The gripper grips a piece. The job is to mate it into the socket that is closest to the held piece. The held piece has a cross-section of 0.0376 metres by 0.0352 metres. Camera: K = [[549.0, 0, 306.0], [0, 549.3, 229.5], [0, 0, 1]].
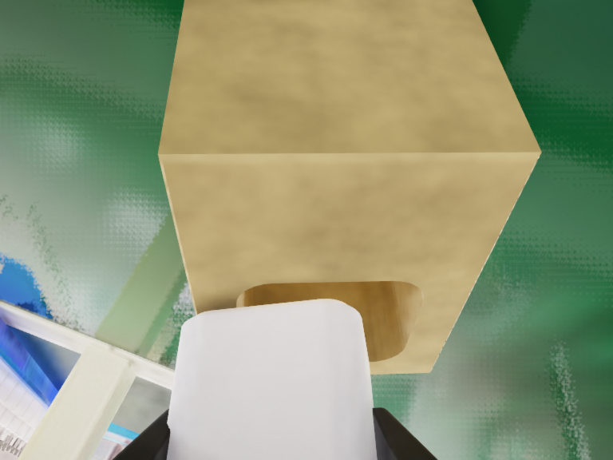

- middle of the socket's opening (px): [327, 327]
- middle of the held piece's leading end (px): [280, 342]
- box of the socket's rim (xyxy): [236, 281, 423, 364]
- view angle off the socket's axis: 61.6 degrees
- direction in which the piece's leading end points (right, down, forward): [-0.02, -0.76, 0.65]
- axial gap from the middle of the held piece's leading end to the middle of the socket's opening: 2.1 mm
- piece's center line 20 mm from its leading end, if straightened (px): [282, 433]
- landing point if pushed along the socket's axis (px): [280, 334]
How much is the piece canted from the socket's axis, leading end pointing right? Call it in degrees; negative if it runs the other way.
1.8
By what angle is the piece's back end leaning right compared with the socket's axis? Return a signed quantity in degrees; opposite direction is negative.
-1.8
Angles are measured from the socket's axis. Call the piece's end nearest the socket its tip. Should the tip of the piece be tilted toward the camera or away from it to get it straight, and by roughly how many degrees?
Toward the camera, 2.2°
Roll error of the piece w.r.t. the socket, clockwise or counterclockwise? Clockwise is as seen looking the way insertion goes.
counterclockwise
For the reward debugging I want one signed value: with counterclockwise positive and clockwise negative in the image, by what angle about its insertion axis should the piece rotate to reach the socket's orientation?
-11.4°
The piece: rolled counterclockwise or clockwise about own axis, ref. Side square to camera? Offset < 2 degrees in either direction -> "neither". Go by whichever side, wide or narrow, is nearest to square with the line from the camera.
counterclockwise
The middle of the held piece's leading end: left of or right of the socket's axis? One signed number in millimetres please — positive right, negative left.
-10.5
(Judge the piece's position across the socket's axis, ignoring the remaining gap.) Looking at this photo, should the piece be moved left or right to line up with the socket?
It should be moved right.
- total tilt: 2.8 degrees
